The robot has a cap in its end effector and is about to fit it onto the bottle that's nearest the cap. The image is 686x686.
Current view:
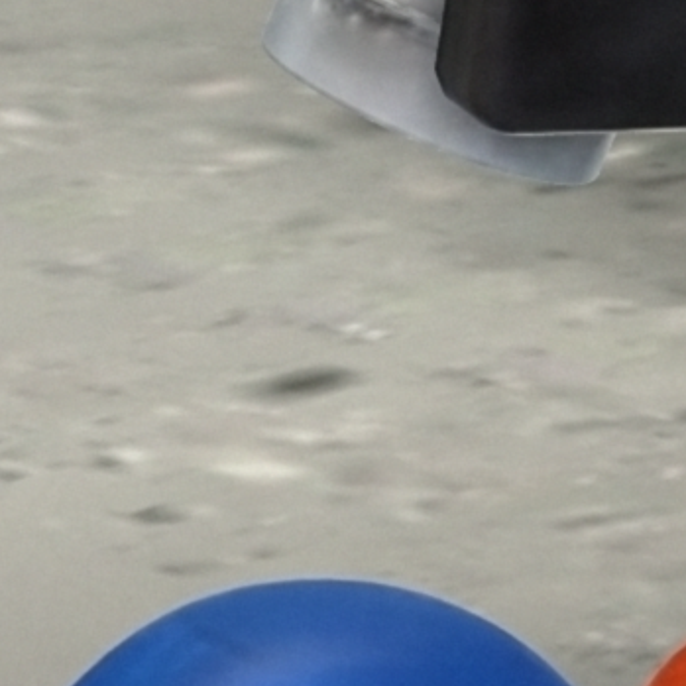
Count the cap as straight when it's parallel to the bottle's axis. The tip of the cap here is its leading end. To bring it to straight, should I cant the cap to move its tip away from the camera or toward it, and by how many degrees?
Tip away from the camera, 6°

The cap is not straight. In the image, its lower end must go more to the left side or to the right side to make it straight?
right

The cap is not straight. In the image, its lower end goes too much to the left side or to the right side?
left

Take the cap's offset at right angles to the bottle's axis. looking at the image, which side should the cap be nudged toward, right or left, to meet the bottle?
left

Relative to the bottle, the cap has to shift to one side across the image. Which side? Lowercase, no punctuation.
left
